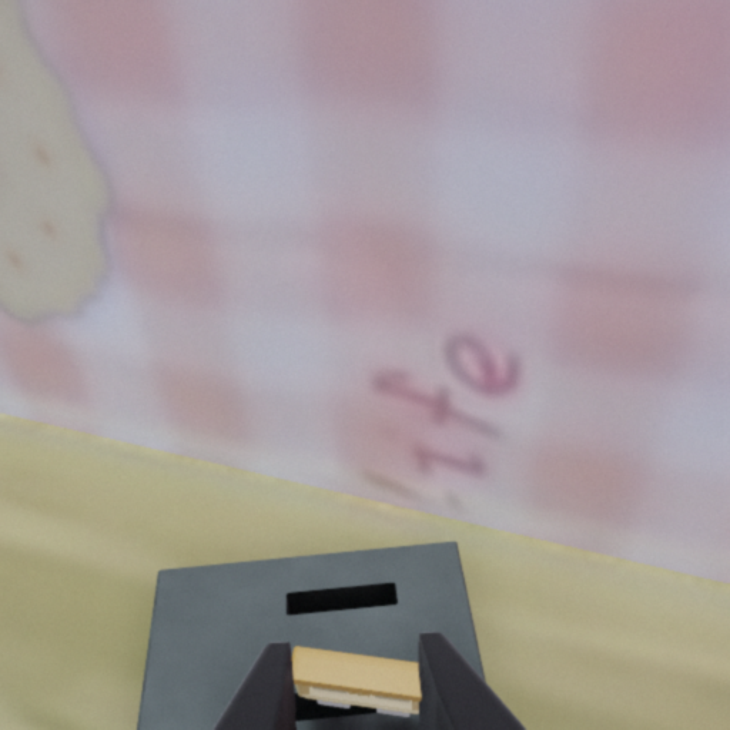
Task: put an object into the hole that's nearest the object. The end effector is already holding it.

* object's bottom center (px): (363, 708)
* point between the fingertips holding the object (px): (356, 674)
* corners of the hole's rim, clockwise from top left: (287, 694), (408, 681), (411, 709), (287, 722)
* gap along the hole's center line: 1.7 mm
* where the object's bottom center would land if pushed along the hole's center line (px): (364, 713)
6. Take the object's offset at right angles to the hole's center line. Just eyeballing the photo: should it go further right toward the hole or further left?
It should go further left.
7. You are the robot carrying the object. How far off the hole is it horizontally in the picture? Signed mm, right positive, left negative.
+2.1 mm
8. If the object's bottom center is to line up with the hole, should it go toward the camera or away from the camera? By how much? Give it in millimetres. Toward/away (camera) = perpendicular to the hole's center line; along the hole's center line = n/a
2.2 mm away
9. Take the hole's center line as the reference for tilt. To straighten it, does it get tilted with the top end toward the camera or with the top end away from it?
Top away
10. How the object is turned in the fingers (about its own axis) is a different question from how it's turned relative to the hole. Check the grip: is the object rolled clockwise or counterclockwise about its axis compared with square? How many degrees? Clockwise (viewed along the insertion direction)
12 degrees clockwise
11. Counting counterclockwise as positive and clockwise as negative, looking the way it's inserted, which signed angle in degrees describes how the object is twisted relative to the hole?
-13°
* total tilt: 11 degrees
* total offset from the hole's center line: 3.1 mm
